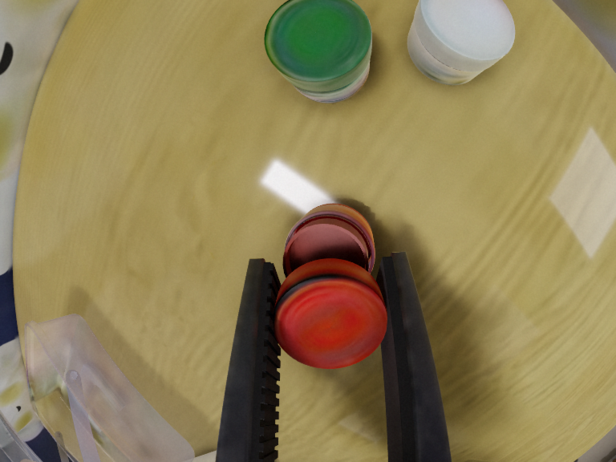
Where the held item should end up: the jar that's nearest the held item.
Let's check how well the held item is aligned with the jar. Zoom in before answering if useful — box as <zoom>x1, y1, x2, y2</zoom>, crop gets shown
<zoom>230, 200, 440, 410</zoom>
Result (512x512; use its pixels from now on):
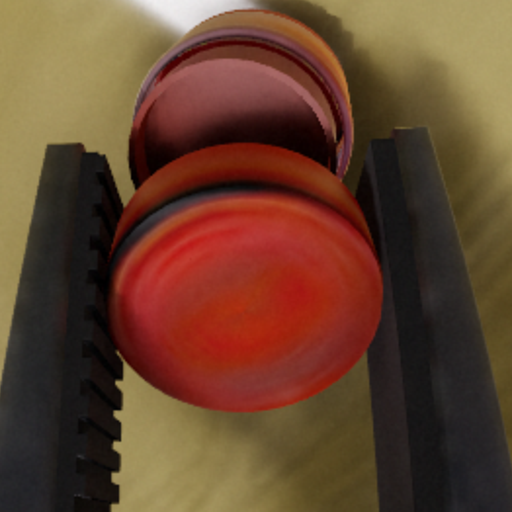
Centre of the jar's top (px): (230, 162)
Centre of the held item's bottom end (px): (242, 261)
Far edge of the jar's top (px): (205, 252)
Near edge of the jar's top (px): (258, 62)
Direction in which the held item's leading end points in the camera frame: [0.05, -0.28, 0.96]
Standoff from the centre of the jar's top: 5.0 mm
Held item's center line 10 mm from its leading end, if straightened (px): (232, 300)
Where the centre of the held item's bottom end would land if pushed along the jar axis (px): (246, 244)
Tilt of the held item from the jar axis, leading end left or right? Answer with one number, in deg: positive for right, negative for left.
-8.1
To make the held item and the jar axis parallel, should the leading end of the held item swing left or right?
Right
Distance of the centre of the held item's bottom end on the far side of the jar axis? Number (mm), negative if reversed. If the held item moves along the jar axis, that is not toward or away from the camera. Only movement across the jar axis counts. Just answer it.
10.9
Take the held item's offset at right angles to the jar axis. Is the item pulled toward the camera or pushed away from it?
pushed
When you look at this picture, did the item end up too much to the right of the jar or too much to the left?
right
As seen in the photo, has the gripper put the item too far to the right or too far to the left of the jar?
It has put it too far to the right.
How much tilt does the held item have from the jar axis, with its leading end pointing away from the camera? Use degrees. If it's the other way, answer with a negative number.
-0.9
